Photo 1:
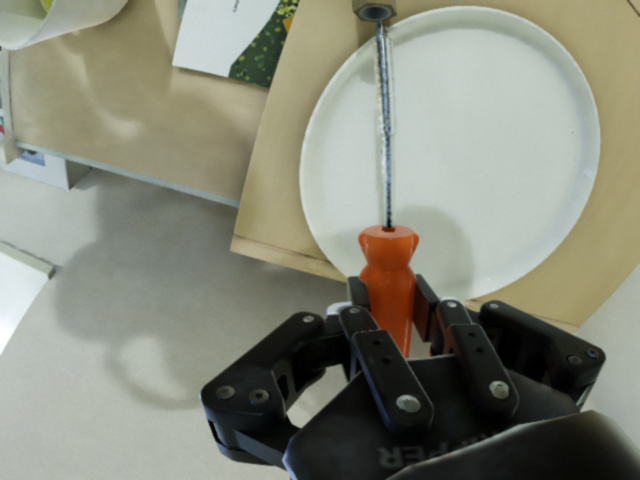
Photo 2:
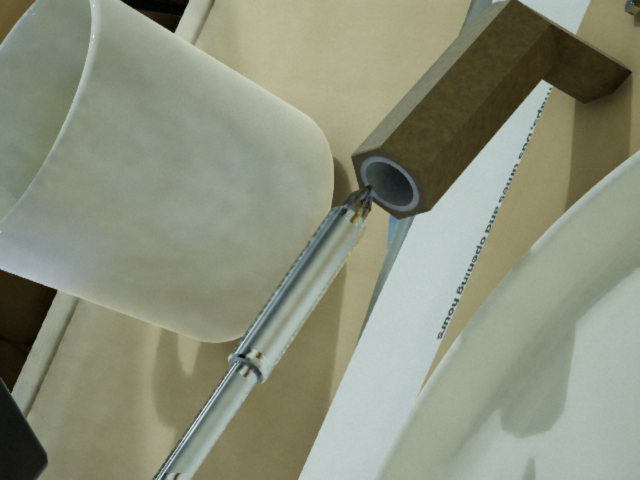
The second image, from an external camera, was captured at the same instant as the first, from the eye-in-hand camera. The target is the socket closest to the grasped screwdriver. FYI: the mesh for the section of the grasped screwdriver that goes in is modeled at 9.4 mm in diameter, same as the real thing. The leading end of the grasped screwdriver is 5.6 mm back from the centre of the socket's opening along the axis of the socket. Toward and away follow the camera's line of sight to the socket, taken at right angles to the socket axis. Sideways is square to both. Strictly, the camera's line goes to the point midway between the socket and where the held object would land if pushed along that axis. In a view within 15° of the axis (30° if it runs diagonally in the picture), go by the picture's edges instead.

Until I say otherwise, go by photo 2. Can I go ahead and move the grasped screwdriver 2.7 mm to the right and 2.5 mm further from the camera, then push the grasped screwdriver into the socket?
No. Tilt the grasped screwdriver's rear end 6° to the left, pivoting on its leading end. Then make that move, and slide it straight in.
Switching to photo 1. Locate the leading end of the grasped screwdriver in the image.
x=380, y=19
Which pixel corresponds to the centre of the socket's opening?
x=375, y=13
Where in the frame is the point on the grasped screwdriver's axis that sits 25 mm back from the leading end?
x=384, y=67
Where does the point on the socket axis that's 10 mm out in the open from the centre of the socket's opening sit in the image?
x=376, y=30
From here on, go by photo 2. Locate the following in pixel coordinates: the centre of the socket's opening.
x=389, y=184
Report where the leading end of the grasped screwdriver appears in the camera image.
x=371, y=186
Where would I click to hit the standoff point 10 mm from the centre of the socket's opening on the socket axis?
x=365, y=211
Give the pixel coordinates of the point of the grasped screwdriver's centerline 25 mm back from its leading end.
x=318, y=263
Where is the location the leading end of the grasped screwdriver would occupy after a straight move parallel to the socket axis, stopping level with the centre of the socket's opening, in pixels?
x=384, y=171
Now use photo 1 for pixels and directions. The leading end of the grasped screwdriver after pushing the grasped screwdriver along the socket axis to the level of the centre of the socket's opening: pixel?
x=379, y=10
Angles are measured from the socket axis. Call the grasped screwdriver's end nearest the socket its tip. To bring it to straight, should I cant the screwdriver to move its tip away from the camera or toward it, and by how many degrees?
Tip away from the camera, 6°
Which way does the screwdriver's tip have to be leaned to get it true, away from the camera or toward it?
Away
